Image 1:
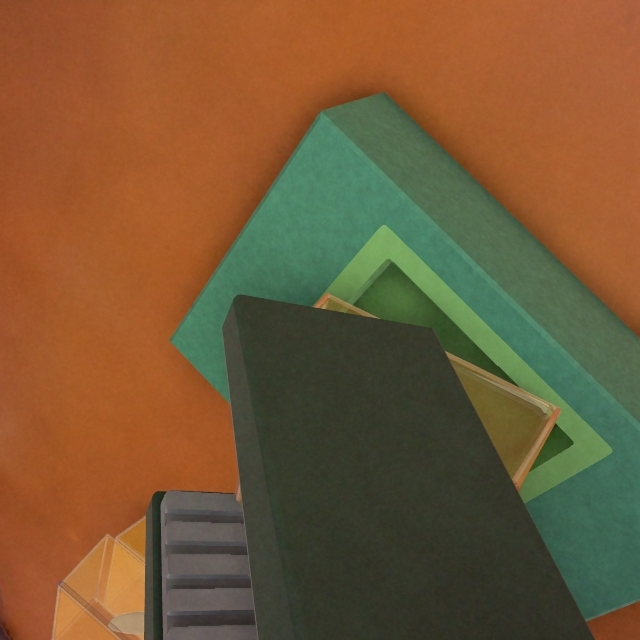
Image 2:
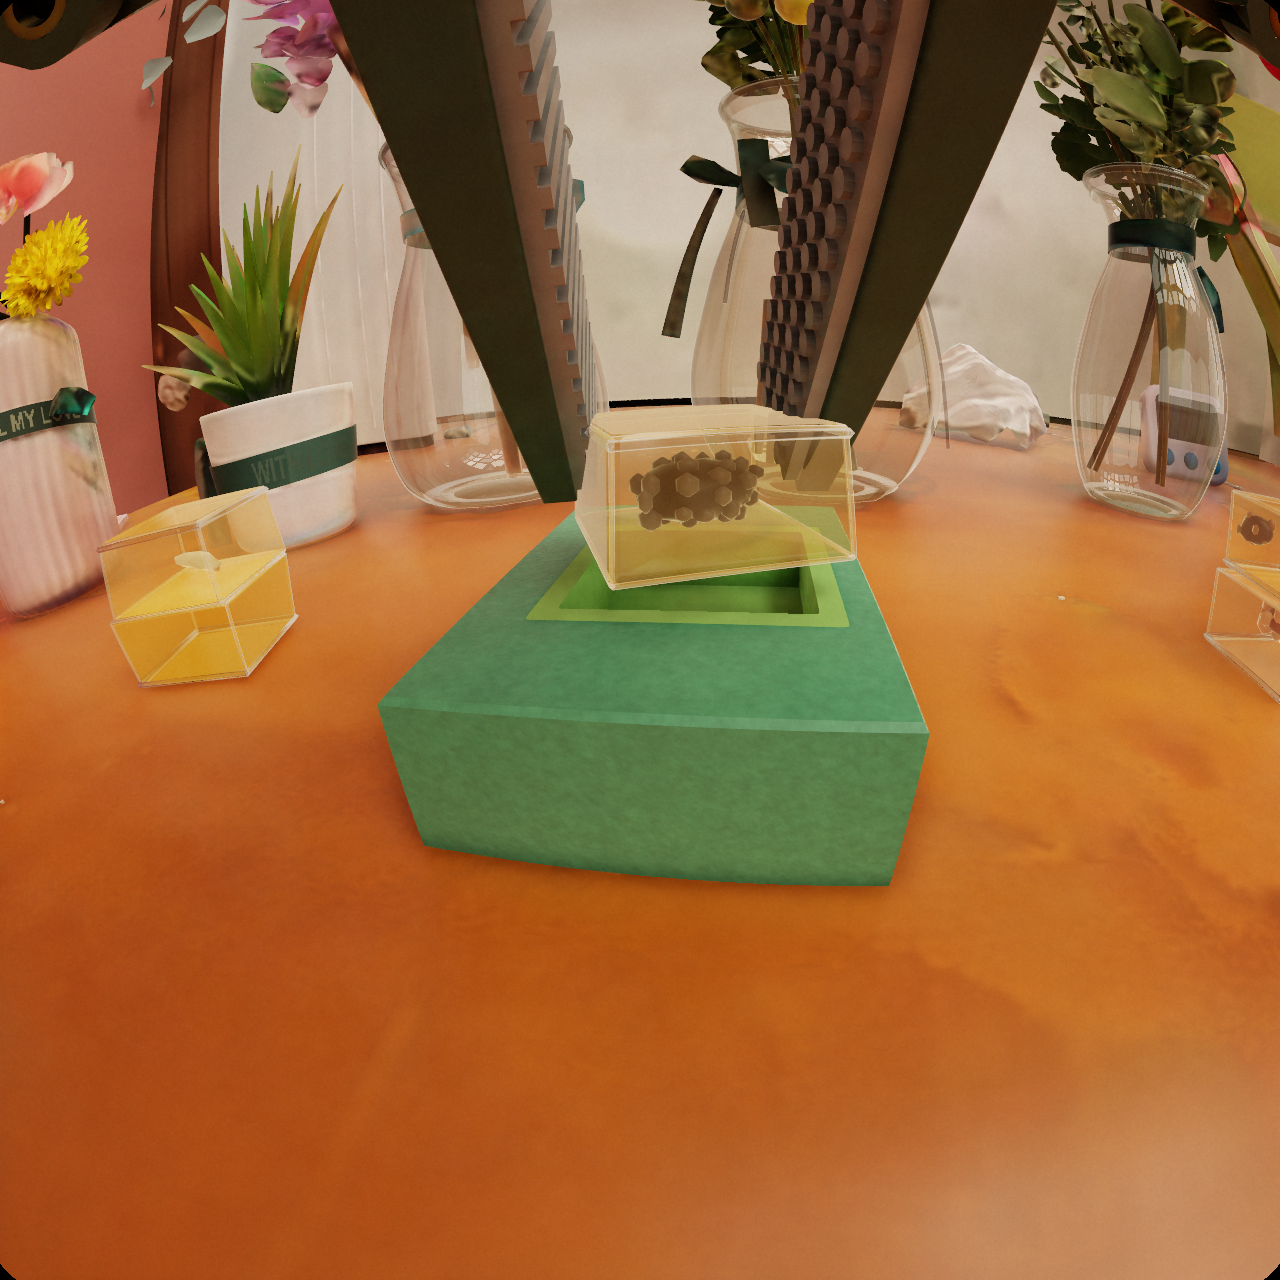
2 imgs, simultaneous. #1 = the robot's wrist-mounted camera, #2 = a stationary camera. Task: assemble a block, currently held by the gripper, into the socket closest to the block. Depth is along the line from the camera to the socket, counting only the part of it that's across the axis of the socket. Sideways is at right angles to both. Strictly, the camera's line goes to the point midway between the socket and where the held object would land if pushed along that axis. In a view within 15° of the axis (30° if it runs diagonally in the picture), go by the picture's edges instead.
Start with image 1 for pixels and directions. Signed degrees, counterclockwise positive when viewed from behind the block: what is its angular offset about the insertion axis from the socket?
+23
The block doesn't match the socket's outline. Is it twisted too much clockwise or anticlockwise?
anticlockwise
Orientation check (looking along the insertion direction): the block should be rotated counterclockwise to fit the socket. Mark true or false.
False
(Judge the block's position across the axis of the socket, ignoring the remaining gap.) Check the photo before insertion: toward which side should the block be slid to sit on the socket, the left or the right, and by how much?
The left, 2 mm
